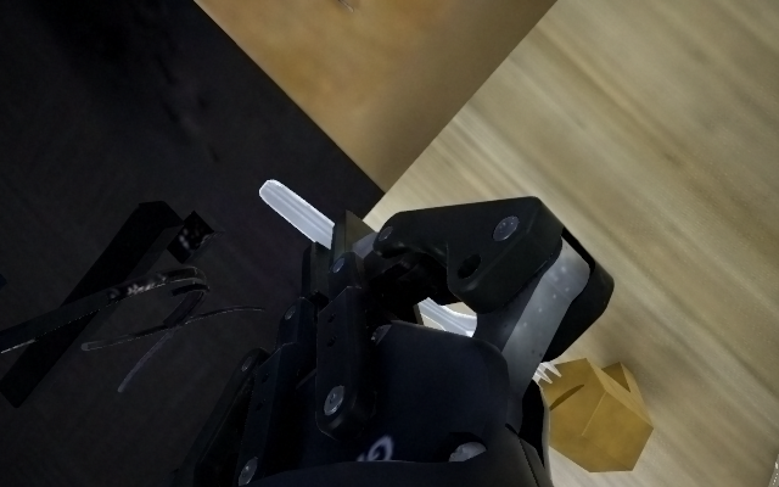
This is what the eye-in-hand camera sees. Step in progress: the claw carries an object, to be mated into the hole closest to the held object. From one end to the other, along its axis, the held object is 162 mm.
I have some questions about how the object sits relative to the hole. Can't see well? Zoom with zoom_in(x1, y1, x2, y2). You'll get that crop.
zoom_in(410, 260, 590, 440)
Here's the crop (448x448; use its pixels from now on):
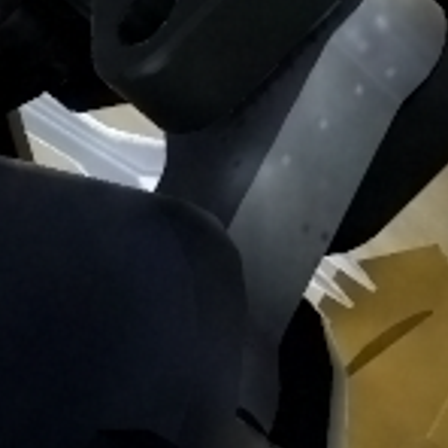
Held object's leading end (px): (340, 316)
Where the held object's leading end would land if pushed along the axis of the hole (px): (353, 325)
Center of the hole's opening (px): (380, 343)
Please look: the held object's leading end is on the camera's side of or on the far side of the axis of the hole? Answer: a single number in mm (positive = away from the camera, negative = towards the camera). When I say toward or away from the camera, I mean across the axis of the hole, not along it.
7.9
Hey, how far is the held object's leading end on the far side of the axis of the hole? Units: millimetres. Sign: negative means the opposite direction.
7.9
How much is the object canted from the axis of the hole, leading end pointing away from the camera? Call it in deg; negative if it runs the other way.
4
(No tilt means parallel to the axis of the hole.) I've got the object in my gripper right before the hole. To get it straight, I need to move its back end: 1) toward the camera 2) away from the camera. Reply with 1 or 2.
2
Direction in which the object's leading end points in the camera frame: [0.72, 0.53, 0.45]
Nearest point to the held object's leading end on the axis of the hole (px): (367, 334)
